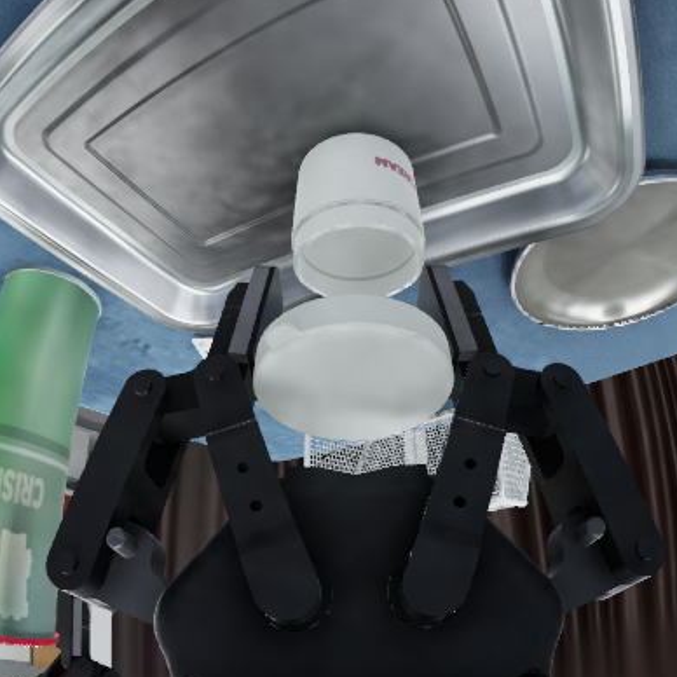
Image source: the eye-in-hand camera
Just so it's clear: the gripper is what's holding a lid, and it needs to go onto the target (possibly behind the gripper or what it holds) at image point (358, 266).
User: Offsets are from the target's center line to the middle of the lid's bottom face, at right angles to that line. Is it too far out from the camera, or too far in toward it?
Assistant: Too far in toward the camera, 14.2 mm.

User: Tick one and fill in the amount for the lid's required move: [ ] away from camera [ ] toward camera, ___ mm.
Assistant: Away from camera, 14.2 mm

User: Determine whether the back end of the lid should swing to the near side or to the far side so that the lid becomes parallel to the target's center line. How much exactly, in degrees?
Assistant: 12° to the far side

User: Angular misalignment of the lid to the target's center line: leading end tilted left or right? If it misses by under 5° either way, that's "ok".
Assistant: ok

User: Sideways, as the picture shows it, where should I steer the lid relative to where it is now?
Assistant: Further right

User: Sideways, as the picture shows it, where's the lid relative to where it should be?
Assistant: Too far left

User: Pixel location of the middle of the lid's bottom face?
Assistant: (352, 362)

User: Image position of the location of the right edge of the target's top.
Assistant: (424, 265)

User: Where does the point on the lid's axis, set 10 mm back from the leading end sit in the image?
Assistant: (353, 392)

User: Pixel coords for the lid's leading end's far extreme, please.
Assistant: (355, 412)

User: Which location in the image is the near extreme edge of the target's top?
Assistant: (358, 223)

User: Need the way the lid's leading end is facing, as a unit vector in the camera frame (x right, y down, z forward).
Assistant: [-0.04, -0.74, 0.67]

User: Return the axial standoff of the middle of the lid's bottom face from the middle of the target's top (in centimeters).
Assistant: 4.27

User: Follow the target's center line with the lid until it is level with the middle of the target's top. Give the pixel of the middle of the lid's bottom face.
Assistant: (350, 241)

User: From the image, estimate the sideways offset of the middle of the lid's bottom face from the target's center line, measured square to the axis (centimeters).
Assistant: 1.45
